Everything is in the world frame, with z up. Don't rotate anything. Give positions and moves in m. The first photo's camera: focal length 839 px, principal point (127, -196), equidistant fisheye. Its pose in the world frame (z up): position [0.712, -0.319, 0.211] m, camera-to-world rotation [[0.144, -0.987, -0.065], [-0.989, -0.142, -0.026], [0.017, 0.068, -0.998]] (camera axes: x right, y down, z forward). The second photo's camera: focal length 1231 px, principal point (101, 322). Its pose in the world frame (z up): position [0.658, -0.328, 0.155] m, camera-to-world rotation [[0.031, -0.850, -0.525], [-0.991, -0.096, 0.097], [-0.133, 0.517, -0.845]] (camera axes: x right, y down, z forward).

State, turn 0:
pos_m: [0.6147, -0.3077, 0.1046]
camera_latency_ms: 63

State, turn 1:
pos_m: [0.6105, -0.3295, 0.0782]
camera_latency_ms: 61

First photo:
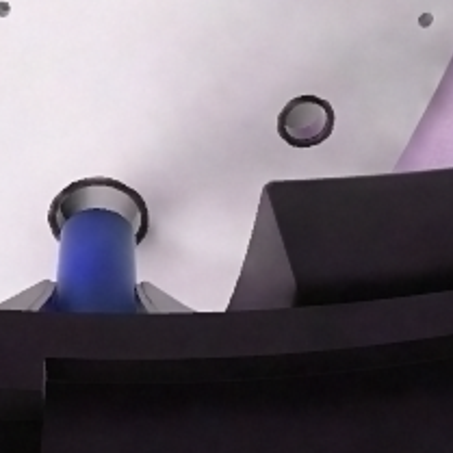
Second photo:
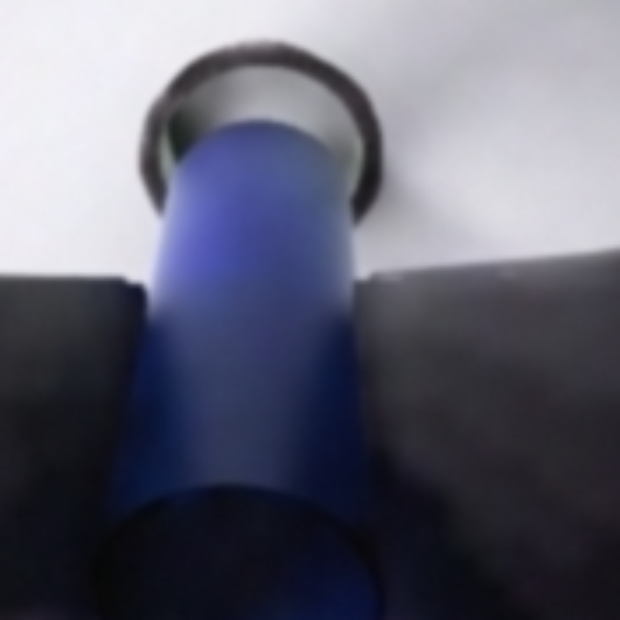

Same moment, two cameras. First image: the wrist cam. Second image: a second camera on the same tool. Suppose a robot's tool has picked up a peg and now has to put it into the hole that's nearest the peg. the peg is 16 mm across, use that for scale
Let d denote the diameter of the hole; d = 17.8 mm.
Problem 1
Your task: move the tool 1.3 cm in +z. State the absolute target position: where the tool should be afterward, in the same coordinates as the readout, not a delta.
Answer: [0.6105, -0.3295, 0.0912]

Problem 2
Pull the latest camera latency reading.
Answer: 61 ms

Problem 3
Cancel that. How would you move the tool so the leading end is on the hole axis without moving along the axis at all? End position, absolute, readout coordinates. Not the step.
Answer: [0.6126, -0.3294, 0.0782]
